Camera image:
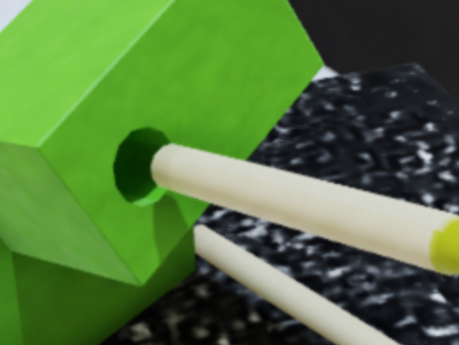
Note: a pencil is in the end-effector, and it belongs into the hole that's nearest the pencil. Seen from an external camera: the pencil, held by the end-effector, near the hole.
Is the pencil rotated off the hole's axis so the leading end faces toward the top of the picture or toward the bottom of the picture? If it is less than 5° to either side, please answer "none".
none
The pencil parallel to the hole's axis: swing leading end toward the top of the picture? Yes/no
No
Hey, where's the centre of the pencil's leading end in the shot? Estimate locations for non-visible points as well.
(164, 165)
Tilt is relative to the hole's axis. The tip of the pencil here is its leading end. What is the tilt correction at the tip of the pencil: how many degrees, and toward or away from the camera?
3.3° toward the camera
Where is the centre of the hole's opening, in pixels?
(144, 166)
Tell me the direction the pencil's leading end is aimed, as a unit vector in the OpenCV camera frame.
[-0.63, -0.15, 0.77]
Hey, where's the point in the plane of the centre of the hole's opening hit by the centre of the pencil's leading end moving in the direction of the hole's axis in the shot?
(154, 163)
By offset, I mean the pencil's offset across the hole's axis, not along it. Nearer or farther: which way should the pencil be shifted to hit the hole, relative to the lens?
Nearer
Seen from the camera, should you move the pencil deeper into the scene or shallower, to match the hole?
Shallower
